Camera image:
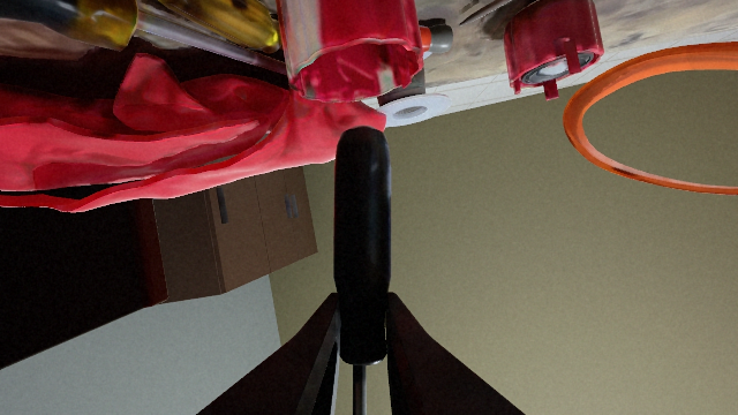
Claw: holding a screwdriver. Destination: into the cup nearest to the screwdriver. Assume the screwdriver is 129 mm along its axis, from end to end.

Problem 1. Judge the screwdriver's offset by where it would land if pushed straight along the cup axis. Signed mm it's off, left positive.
1.8 mm

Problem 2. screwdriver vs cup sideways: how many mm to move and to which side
1.8 mm, right

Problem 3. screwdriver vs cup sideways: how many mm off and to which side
1.8 mm, left

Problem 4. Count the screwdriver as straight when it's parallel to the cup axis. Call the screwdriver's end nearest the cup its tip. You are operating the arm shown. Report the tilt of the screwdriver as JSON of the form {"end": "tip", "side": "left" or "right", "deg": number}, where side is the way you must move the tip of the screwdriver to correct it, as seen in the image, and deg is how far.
{"end": "tip", "side": "left", "deg": 10}

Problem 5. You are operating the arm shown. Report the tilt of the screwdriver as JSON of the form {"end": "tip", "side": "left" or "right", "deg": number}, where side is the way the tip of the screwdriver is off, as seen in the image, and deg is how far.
{"end": "tip", "side": "right", "deg": 10}

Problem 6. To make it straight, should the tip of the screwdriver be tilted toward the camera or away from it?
The tip should be tilted 6° toward the camera.
